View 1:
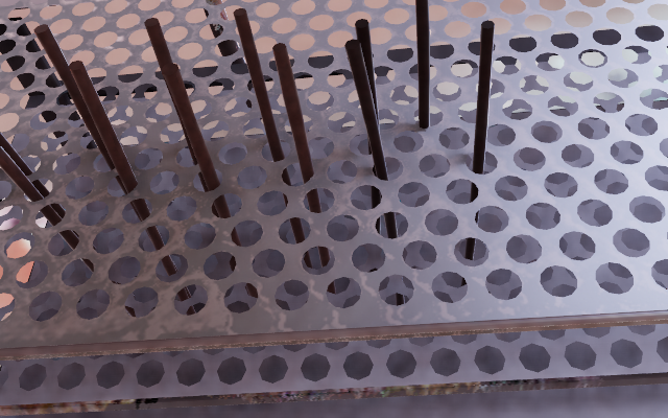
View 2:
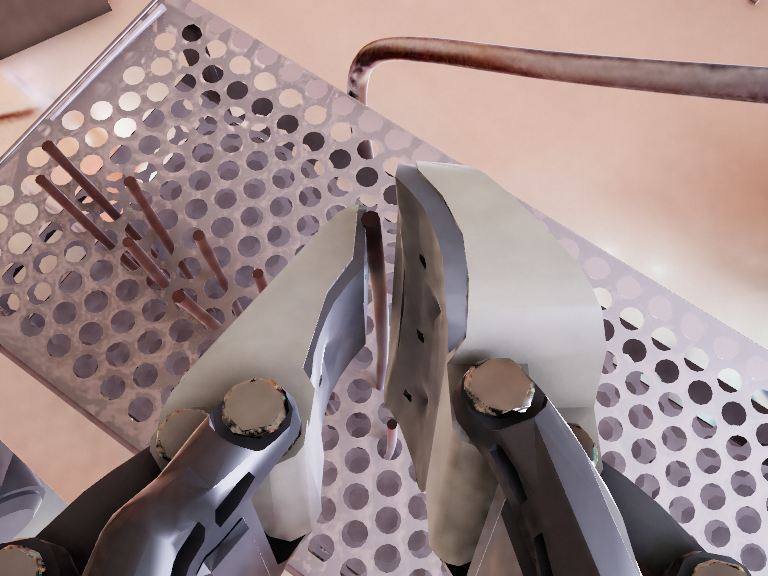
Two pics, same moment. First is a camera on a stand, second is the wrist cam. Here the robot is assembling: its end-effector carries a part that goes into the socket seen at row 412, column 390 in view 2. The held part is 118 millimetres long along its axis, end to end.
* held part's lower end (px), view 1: (424, 125)
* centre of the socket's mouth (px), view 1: (454, 138)
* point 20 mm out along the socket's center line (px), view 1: (456, 81)
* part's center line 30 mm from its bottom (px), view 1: (417, 32)
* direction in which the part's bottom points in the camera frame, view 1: [0.16, 0.63, 0.76]
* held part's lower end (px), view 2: (379, 386)
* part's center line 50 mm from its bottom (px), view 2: (377, 340)
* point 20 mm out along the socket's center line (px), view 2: (391, 403)
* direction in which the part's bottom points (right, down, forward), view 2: [0.01, 0.36, 0.93]
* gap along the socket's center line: 0.8 mm
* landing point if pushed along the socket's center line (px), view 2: (379, 386)
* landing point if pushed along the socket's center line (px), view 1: (424, 127)
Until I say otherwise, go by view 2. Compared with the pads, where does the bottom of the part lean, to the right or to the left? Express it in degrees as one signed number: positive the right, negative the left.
0.4
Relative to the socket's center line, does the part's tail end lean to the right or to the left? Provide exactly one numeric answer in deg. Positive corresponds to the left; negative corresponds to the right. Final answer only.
0.8
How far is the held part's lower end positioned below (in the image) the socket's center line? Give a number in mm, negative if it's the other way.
-8.3
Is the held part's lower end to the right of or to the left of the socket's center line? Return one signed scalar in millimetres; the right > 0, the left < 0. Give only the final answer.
-3.3
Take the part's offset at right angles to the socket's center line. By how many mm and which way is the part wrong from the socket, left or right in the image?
3.3 mm left
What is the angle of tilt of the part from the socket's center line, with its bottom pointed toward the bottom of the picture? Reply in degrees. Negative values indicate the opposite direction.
3.4
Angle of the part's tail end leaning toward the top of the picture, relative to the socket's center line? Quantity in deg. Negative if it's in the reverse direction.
3.4
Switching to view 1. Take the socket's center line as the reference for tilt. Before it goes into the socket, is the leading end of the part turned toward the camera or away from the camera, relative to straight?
toward
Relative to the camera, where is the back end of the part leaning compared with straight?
Away from the camera
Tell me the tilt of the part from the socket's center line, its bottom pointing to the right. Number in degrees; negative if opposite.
2.8
